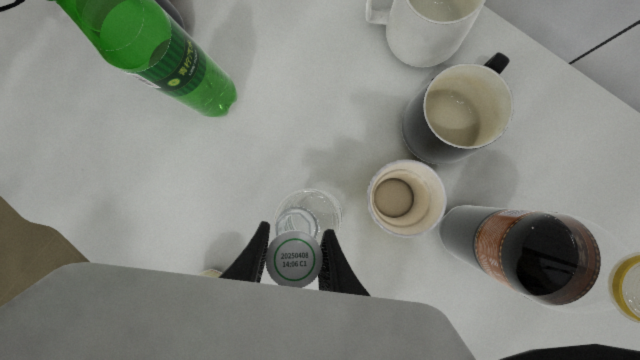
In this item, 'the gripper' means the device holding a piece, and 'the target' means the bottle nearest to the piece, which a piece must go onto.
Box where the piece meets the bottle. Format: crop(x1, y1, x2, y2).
crop(240, 180, 360, 300)
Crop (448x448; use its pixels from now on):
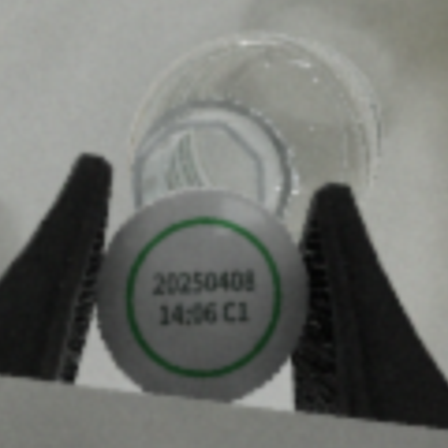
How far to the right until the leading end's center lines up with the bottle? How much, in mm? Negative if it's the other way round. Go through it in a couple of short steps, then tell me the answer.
Leading end at [199, 288], bottle at [198, 187]
Gap along the axis ≈ 29.5 mm
Pushed straight on, it lands at [228, 255]
Its miss has a component of 30.8 px to the right
Scale that way ≈ 5.44 px/mm
Offset = 30.8 / 5.44 = 5.7 mm
Final answer: -5.7
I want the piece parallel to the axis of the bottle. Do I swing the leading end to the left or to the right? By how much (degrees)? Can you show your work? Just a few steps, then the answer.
Leading end at [199, 288]
10 mm back along its center line: [202, 294]
If it were straight, that would be at [187, 302]
The difference has a component of 15.2 px to the right
At about 6.76 px/mm, that's 15.2 / 6.76 = 2.2 mm
Its tail end leans asin(2.2 / 10) = 13° that way, so its leading end points to the left
Final answer: 13° right
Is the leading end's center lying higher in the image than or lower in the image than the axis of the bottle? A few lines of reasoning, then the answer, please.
Leading end at [199, 288], bottle at [198, 187]
Gap along the axis ≈ 29.5 mm
Pushed straight on, it lands at [228, 255]
Its miss has a component of 67.2 px toward the bottom of the picture
Scale that way ≈ 5.56 px/mm
Offset = 67.2 / 5.56 = 12.1 mm
Final answer: lower
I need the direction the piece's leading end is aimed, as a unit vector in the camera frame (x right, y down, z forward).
[-0.13, 0.17, 0.98]
